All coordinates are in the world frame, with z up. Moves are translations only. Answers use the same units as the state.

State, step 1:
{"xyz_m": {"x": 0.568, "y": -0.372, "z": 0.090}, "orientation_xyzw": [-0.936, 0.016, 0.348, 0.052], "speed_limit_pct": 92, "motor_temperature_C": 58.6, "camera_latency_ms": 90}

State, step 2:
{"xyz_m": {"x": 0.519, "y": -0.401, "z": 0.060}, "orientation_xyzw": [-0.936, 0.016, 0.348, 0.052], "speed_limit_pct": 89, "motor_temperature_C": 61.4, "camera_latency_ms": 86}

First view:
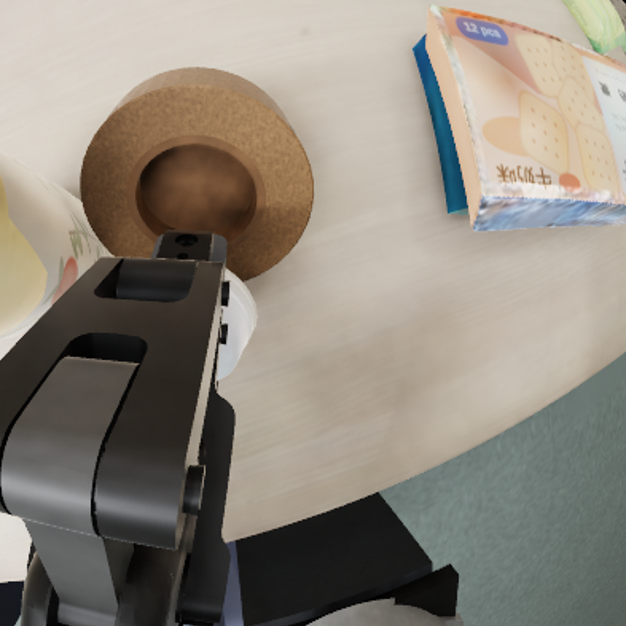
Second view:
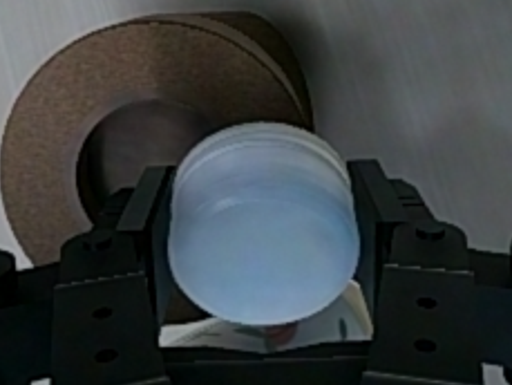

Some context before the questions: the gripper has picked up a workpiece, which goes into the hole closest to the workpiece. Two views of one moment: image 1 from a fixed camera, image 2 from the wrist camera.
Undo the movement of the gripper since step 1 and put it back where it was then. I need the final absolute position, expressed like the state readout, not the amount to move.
{"x": 0.568, "y": -0.372, "z": 0.090}
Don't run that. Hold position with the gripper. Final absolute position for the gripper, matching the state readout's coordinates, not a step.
{"x": 0.519, "y": -0.401, "z": 0.060}
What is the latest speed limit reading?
89%
